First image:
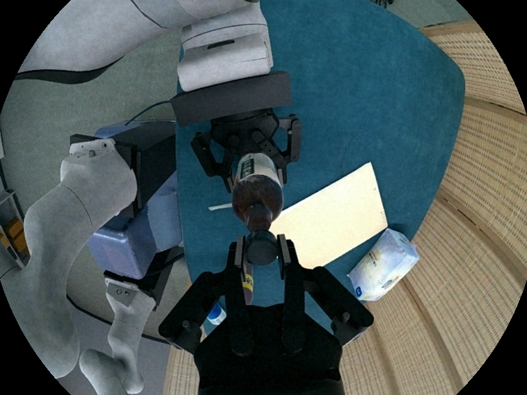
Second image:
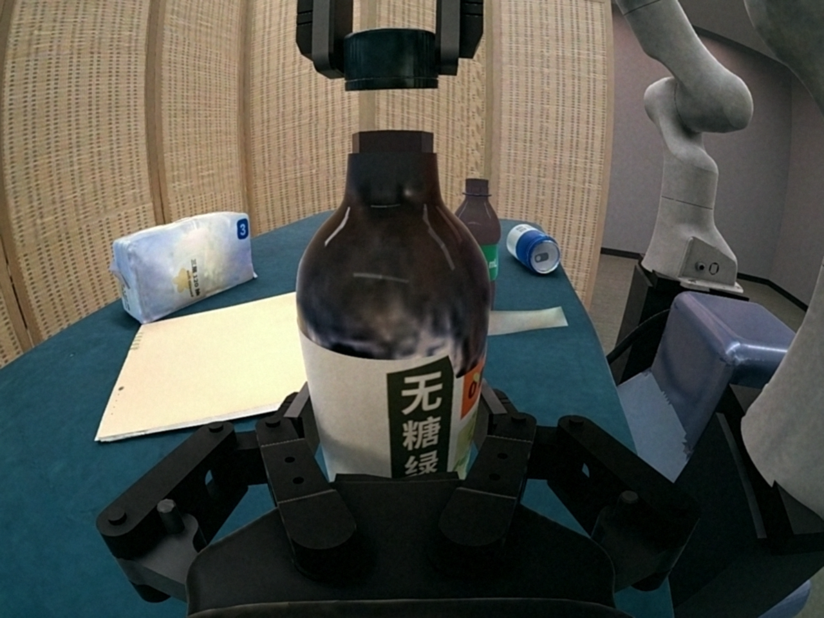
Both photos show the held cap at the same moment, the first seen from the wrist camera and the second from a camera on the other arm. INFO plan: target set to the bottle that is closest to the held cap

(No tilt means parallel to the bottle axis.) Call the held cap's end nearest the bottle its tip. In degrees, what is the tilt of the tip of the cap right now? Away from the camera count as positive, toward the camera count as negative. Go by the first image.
+10°

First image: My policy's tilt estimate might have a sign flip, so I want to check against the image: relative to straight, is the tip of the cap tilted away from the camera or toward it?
The tip is tilted away from the camera.

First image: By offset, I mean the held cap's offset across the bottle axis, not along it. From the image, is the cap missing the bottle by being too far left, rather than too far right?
No

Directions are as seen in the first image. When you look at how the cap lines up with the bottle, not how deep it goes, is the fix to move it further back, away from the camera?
No

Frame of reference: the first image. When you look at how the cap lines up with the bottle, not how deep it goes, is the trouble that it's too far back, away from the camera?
Yes

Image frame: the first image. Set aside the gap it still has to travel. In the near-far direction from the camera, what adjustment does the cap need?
Move it nearer the camera.
